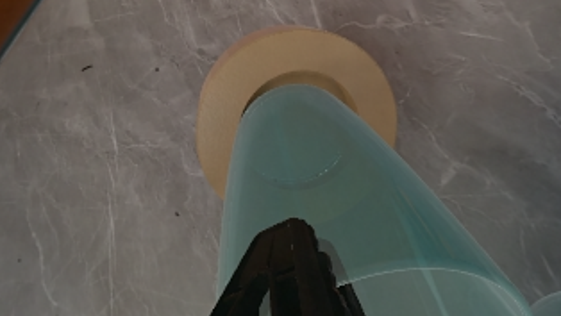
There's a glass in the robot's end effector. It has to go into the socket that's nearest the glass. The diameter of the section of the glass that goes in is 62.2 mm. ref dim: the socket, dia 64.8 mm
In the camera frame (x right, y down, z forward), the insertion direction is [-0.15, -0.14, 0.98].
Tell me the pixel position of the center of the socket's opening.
(300, 131)

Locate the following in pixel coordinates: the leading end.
(293, 134)

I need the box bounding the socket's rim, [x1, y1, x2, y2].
[238, 70, 360, 190]

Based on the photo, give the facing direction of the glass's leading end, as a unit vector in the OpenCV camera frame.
[-0.14, -0.35, 0.93]

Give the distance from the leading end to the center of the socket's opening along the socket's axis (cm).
0.81 cm

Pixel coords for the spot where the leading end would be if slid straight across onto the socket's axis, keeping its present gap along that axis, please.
(304, 136)

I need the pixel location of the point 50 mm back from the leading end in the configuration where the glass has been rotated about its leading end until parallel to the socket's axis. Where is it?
(319, 178)

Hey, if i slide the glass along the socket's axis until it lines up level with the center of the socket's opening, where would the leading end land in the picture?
(289, 129)

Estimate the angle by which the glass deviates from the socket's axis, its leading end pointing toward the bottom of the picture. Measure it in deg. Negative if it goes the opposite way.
-12

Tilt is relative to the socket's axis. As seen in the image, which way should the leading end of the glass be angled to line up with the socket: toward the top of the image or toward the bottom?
bottom

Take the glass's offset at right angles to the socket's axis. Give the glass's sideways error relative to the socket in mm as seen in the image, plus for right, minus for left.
-5.7 mm

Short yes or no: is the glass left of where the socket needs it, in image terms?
Yes

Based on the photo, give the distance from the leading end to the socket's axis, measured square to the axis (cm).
0.60 cm
